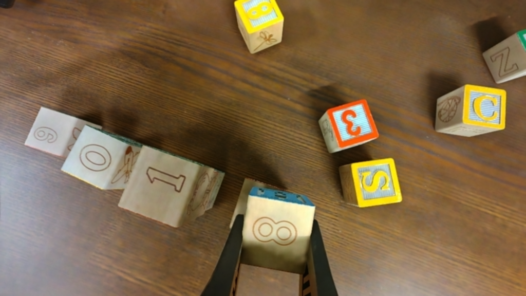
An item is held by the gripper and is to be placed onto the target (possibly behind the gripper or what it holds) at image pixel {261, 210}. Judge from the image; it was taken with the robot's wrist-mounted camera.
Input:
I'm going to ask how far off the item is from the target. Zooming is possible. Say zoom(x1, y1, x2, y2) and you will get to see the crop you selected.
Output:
zoom(180, 136, 340, 296)
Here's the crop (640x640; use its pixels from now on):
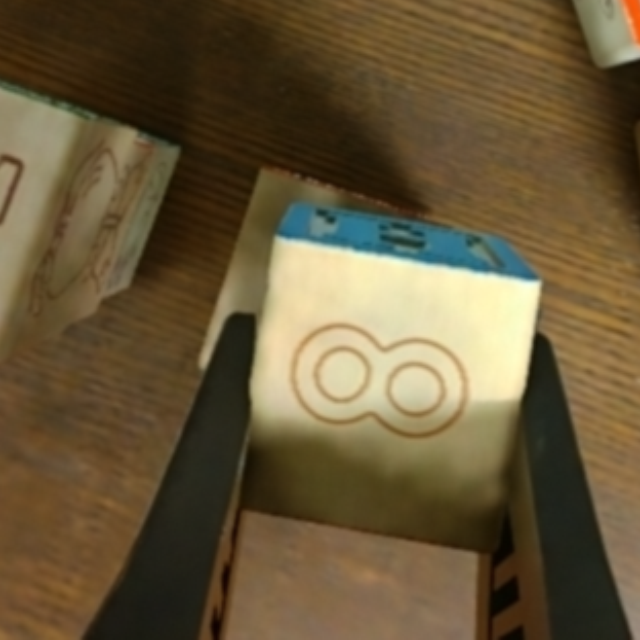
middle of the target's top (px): x=326, y=298
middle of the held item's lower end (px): x=380, y=326
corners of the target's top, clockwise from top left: x=262, y=164, x=456, y=226, x=393, y=438, x=195, y=371
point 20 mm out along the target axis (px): x=323, y=316
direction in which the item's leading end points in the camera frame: [0.03, 0.04, 1.00]
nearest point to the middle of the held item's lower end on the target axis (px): x=326, y=300
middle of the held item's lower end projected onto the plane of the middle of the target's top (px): x=379, y=323
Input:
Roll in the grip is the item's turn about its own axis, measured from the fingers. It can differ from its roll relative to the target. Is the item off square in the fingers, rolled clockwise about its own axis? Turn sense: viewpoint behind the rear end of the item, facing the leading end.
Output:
yes
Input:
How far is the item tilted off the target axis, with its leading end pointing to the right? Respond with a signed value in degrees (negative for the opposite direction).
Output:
1
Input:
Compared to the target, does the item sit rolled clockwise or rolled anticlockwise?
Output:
anticlockwise
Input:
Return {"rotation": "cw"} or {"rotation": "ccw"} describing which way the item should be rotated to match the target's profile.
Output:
{"rotation": "cw"}
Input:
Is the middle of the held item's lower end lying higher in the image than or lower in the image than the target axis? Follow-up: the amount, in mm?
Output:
lower, 3.5 mm
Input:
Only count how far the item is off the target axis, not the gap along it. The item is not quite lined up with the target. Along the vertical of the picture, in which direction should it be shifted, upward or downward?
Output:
Upward
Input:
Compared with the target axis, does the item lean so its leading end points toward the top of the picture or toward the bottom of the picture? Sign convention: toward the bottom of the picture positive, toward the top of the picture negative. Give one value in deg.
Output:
-6
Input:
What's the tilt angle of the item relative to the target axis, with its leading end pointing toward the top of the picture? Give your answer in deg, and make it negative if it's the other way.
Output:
6
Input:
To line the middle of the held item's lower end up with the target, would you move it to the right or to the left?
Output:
left
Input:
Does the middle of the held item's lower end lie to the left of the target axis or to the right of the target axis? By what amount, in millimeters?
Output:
right, 7.5 mm
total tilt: 6°
